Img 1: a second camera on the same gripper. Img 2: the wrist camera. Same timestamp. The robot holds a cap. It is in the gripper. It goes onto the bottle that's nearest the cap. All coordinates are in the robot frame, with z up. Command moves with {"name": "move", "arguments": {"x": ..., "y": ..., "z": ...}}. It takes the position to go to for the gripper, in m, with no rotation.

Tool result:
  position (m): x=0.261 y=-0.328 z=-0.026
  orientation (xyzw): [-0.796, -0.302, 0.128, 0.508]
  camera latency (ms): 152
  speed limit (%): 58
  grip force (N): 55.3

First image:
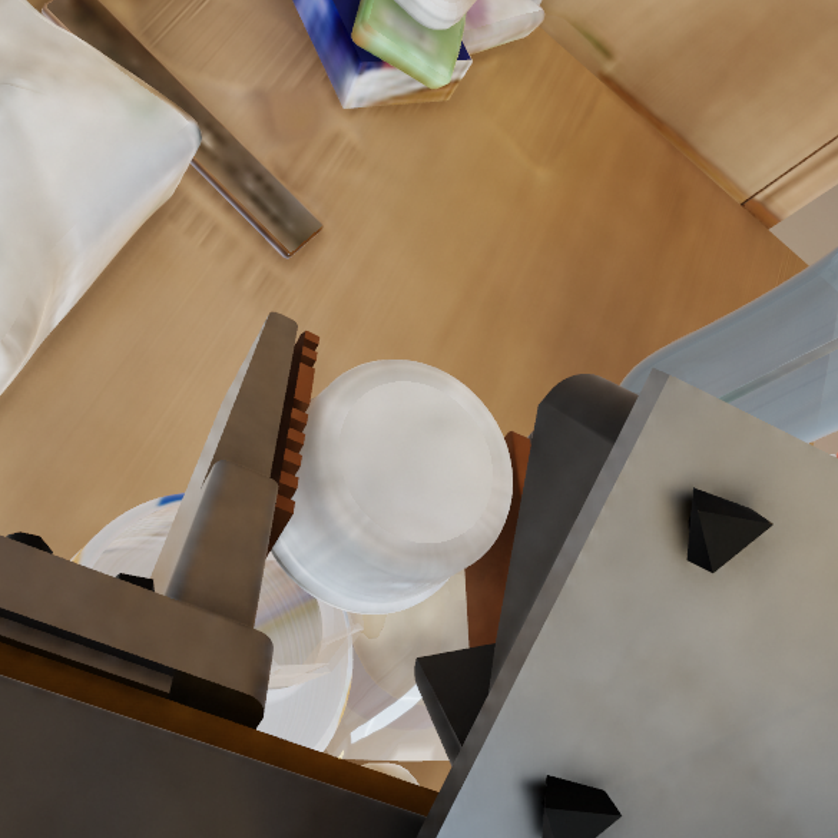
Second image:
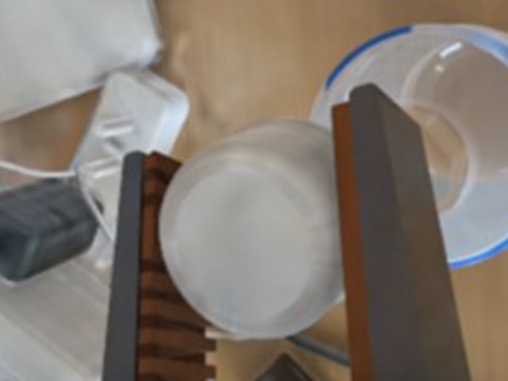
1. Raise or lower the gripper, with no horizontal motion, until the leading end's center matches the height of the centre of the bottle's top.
{"name": "move", "arguments": {"x": 0.261, "y": -0.328, "z": -0.063}}

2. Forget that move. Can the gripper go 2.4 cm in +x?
{"name": "move", "arguments": {"x": 0.285, "y": -0.328, "z": -0.026}}
